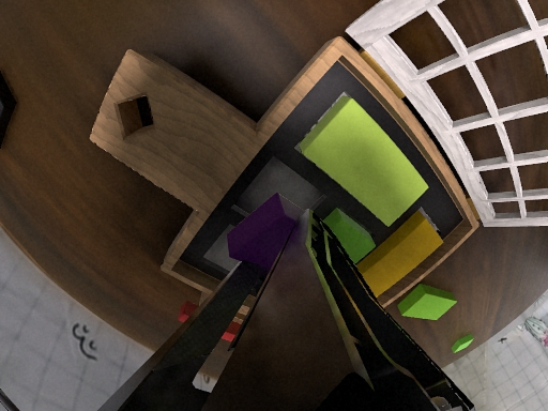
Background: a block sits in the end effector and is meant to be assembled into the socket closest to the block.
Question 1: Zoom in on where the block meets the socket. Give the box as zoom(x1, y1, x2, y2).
zoom(170, 120, 360, 310)
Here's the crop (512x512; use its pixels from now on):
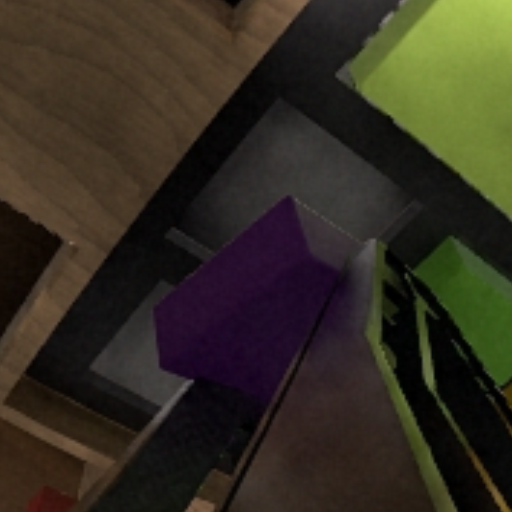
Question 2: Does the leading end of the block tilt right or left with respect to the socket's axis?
left
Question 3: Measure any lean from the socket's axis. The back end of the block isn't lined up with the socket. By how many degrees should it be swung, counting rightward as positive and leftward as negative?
-9°
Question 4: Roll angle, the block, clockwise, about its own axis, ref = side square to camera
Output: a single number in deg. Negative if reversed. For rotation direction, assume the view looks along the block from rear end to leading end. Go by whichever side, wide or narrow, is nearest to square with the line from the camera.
-33
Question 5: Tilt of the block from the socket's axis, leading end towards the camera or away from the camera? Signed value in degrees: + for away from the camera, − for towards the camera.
-16
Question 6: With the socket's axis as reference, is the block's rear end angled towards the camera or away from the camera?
away
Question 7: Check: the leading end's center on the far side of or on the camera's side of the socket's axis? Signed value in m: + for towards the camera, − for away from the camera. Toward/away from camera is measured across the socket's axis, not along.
-0.004
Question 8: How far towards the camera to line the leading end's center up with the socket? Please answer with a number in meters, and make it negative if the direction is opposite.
0.004
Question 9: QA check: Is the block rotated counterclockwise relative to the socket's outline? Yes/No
No
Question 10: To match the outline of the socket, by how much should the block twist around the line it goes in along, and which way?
Anticlockwise, 7°.
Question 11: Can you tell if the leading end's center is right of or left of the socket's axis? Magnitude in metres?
0.003 m left
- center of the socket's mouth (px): (294, 221)
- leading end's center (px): (281, 288)
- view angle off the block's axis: 52°
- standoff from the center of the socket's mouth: 0.012 m
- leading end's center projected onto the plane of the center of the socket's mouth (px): (278, 244)
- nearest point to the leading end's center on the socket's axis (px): (298, 263)
